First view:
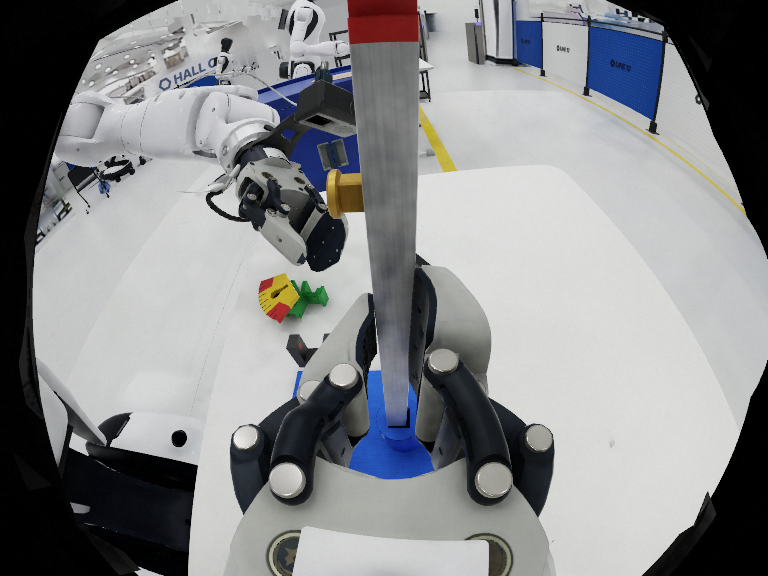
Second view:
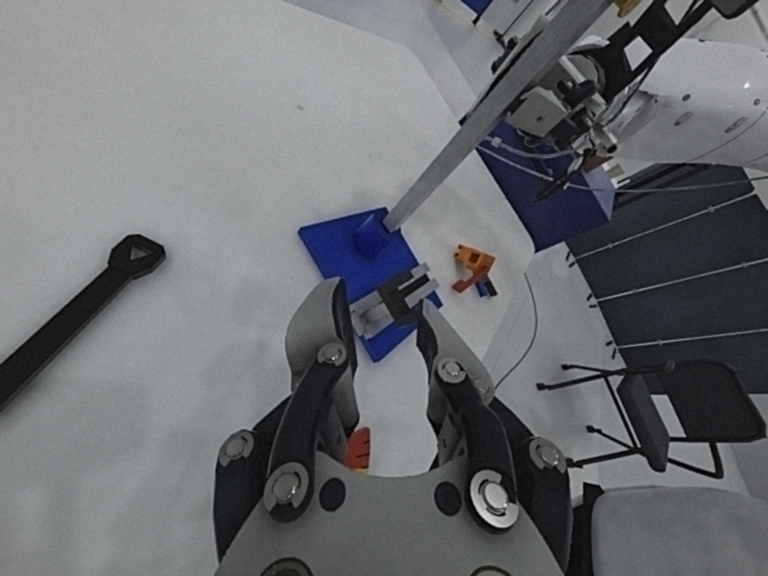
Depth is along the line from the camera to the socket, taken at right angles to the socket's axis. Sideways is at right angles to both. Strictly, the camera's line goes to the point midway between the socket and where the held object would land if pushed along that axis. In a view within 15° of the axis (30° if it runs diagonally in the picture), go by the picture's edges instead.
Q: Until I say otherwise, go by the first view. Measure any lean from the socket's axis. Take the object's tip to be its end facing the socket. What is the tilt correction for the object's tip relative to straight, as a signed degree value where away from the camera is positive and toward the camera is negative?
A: -4°
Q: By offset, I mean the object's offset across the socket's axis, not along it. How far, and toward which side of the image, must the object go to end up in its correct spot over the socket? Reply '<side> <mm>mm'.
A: right 1.7mm
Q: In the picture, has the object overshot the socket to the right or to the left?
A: It has overshot to the left.
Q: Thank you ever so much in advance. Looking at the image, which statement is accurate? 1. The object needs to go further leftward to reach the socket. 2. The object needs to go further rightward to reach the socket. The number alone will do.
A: 2
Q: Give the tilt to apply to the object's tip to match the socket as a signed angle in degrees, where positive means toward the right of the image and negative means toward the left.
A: +5°
